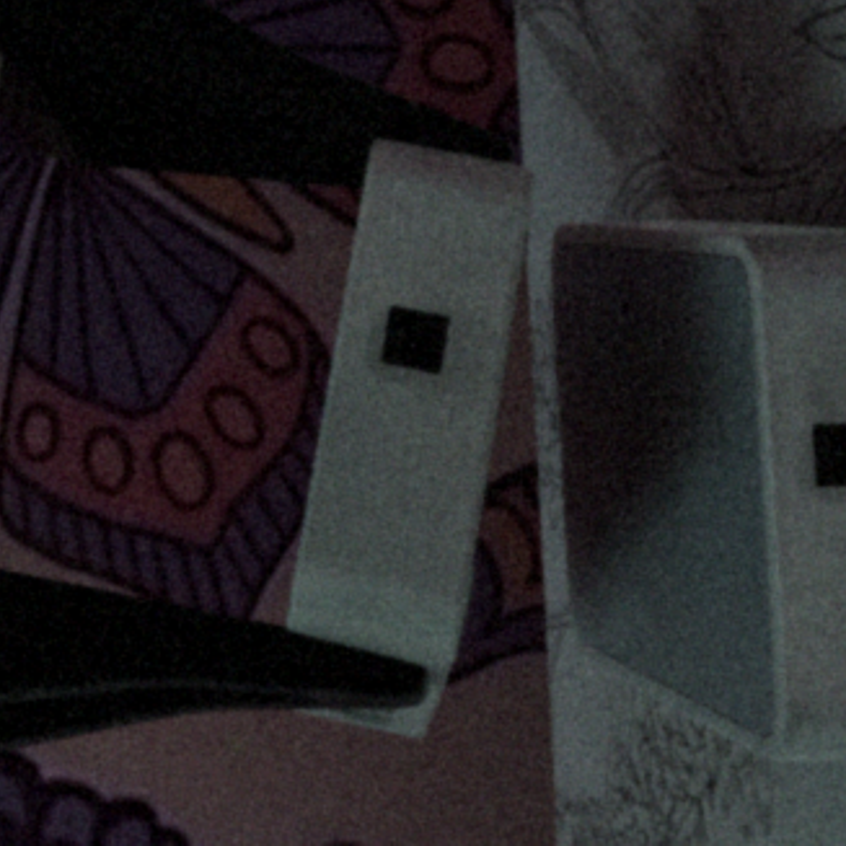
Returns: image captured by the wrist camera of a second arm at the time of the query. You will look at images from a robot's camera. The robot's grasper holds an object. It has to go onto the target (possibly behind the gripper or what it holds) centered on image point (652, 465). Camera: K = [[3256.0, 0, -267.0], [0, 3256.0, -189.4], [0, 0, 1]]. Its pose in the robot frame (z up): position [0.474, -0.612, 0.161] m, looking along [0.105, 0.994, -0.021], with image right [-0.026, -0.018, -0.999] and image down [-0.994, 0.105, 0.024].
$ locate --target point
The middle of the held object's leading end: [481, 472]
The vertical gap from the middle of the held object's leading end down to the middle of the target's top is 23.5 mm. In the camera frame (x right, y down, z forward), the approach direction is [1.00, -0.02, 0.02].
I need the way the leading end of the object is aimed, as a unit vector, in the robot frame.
[-0.21, -0.22, -0.95]

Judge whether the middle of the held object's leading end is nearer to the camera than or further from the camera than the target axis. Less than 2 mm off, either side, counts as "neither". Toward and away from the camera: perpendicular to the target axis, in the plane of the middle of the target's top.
further

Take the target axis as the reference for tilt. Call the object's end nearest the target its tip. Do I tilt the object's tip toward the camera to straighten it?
No.

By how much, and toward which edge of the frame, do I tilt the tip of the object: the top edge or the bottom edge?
14° toward the top edge

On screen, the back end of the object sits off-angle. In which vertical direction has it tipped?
Up

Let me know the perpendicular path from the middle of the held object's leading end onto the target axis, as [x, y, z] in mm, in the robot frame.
[0.7, -4.2, 0.0]

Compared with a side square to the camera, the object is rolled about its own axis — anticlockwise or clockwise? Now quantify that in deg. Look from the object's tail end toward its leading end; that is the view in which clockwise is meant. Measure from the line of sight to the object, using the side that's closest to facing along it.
anticlockwise, 11°

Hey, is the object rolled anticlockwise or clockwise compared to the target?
anticlockwise

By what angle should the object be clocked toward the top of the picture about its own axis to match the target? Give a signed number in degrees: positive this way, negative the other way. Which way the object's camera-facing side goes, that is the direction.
-15
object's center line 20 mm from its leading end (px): [340, 443]
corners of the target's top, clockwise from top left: [546, 219], [755, 234], [786, 776], [569, 655]
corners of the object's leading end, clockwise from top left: [544, 156], [463, 657], [426, 745], [494, 327]
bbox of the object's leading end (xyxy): [426, 156, 544, 745]
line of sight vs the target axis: 74°
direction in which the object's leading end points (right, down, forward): [0.96, 0.17, -0.22]
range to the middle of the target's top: 48.9 cm
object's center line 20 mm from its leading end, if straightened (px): [341, 476]
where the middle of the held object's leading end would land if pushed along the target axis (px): [644, 468]
